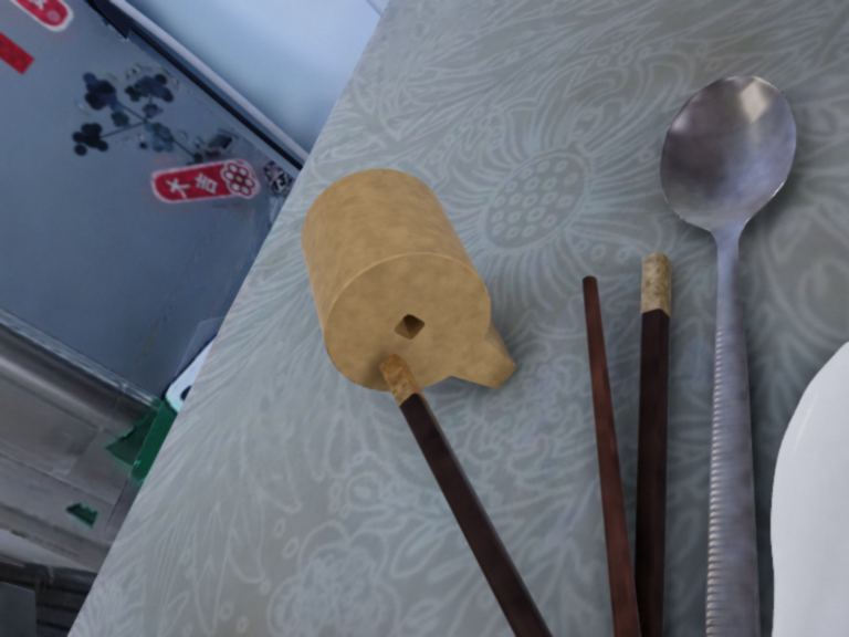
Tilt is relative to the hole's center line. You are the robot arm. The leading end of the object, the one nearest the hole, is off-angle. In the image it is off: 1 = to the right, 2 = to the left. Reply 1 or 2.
2
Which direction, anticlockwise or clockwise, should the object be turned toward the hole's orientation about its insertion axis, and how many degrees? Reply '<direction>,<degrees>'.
anticlockwise,11.9
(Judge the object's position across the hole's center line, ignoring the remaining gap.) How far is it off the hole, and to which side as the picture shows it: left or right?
9 mm to the left
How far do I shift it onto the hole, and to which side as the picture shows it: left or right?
9 mm to the right
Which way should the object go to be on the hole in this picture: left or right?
right
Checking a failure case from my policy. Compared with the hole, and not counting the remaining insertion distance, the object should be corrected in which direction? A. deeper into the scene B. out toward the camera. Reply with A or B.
B
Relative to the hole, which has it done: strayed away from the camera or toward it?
away
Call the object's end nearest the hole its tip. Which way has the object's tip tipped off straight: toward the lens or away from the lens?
Away from the lens, by 3.9°.
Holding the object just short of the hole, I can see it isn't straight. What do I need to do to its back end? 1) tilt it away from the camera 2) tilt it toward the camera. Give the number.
1
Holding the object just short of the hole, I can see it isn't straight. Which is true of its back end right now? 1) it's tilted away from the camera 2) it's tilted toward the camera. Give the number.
2
